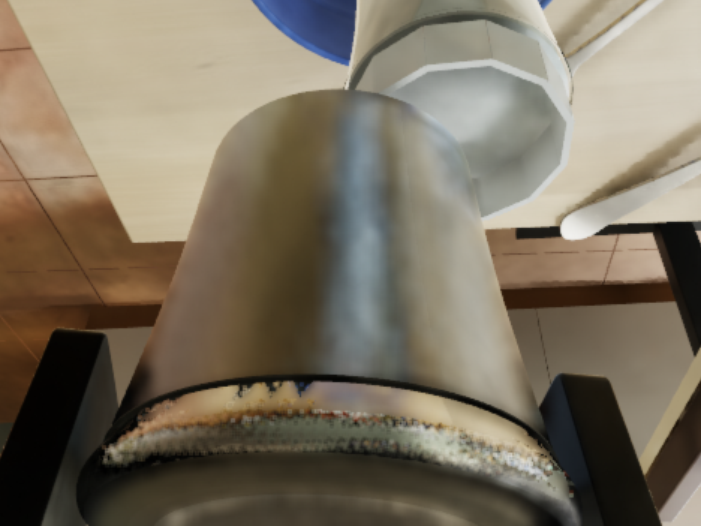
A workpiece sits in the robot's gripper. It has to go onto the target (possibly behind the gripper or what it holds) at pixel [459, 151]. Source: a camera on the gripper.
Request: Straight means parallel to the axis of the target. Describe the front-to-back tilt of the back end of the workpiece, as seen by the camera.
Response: Leaning away from the camera
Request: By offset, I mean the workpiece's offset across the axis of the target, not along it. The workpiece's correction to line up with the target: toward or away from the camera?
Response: Away
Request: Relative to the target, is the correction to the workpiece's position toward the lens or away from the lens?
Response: Away from the lens
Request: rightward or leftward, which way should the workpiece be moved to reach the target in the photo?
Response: rightward
